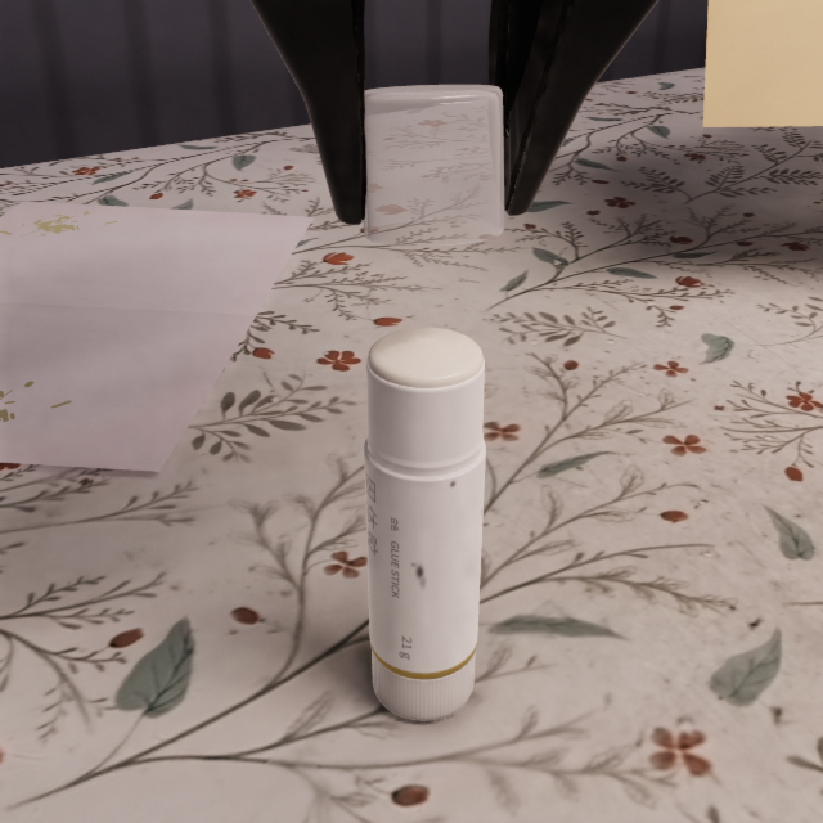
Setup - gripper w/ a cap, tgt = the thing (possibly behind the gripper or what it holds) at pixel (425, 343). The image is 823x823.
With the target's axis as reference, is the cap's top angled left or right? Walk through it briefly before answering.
Bottom at [434, 232]
20 mm back along its center line: [431, 120]
If it were straight, that would be at [435, 123]
The difference has a component of 3.8 px left
At about 5.68 px/mm, that's 3.8 / 5.68 = 0.7 mm
Its top leans asin(0.7 / 20) = 2° that way, so its bottom points right
Answer: Left

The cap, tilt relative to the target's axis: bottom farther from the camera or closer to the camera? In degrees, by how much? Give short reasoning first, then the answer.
If it were straight, the cap would be seen about 69° from end-on
It's seen about 79° from end-on
Its top leans 79 - 69 = 10° farther from the camera, so its bottom points closer to the camera
Answer: 10 degrees closer

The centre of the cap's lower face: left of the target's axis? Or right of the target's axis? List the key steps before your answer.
Bottom at [434, 232], target at [425, 343]
Gap along the axis ≈ 22.5 mm
Pushed straight on, it lands at [433, 341]
Its miss has a component of 7.4 px right
Scale that way ≈ 5.1 px/mm
Offset = 7.4 / 5.1 = 1.5 mm
Answer: Right

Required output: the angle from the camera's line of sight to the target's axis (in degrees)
63

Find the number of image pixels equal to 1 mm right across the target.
5.1

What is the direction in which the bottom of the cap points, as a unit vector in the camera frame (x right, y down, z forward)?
[0.03, 0.93, 0.36]

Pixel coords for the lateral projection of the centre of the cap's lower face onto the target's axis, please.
[426, 234]

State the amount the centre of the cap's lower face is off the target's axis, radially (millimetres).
1.7
